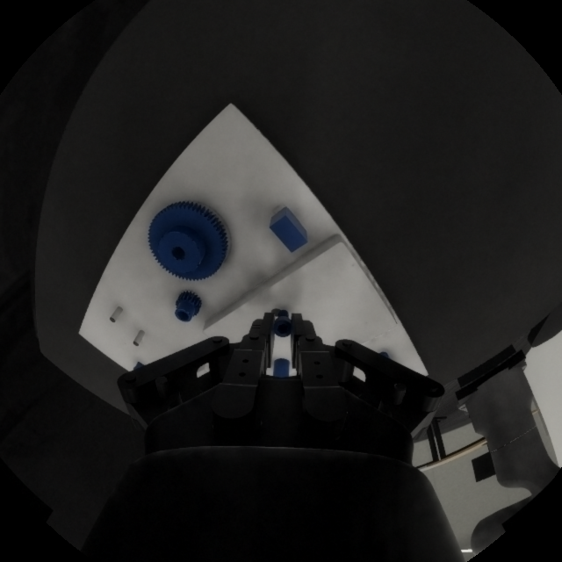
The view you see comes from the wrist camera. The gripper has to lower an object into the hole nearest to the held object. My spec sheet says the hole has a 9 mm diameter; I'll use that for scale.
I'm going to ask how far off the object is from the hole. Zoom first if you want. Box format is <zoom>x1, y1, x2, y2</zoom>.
<zoom>240, 270, 340, 370</zoom>
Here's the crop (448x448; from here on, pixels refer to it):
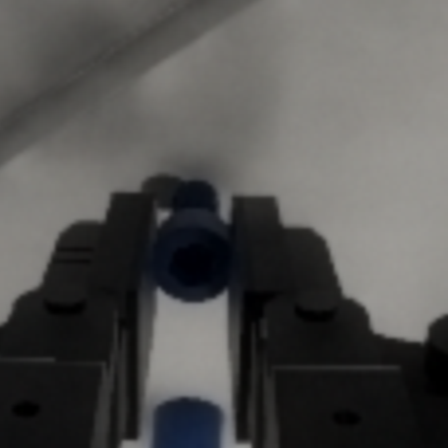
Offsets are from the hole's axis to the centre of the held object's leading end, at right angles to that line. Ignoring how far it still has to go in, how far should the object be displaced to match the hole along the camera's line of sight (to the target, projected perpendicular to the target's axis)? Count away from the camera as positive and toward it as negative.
+2.7 mm
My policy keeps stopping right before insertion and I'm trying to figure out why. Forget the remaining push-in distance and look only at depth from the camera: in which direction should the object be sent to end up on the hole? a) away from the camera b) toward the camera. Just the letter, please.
a
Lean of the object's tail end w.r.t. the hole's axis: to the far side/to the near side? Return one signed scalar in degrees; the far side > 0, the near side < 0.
-24
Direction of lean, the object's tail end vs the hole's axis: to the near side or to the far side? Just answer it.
near side
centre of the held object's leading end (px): [195, 201]
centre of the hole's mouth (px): [164, 193]
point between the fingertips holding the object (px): [192, 270]
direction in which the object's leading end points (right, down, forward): [0.03, -0.21, 0.98]
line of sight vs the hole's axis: 44 degrees
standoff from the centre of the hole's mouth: 4.1 mm
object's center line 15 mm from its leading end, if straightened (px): [191, 264]
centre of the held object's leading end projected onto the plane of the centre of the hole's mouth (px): [196, 184]
